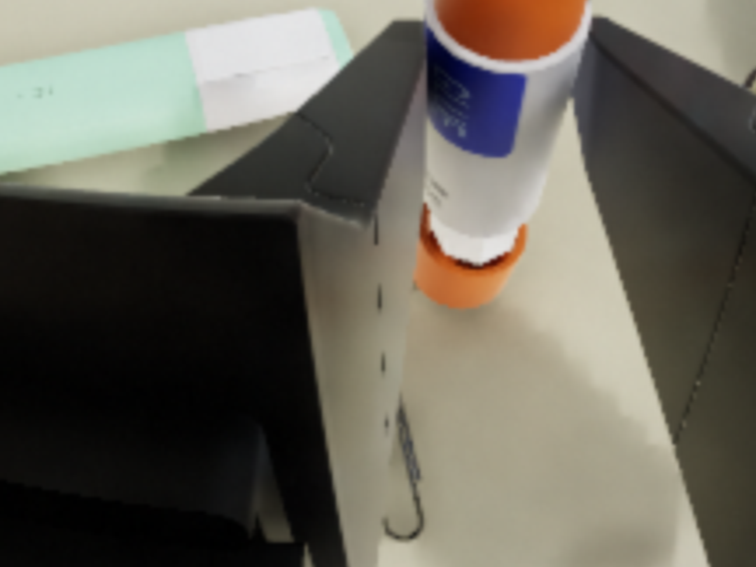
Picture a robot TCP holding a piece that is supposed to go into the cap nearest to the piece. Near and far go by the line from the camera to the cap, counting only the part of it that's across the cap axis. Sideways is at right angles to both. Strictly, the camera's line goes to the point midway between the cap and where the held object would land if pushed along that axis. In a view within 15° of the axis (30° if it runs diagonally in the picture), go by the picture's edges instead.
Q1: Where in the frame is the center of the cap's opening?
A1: (473, 227)
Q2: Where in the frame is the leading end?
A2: (475, 222)
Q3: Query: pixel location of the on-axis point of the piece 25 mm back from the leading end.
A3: (485, 159)
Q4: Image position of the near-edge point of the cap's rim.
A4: (457, 266)
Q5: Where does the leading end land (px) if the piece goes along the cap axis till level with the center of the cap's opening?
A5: (470, 235)
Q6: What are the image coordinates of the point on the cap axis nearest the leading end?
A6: (478, 214)
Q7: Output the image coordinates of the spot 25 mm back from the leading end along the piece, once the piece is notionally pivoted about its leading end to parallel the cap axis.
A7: (501, 155)
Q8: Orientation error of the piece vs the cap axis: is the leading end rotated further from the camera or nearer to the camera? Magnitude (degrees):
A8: 4° further
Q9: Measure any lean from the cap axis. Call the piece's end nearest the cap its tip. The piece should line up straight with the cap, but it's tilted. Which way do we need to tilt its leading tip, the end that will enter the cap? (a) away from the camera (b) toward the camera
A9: b
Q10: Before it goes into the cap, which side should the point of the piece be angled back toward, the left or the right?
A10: It should be angled back toward the left.
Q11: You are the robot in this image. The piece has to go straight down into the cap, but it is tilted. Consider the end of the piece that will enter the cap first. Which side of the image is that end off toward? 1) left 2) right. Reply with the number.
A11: 2
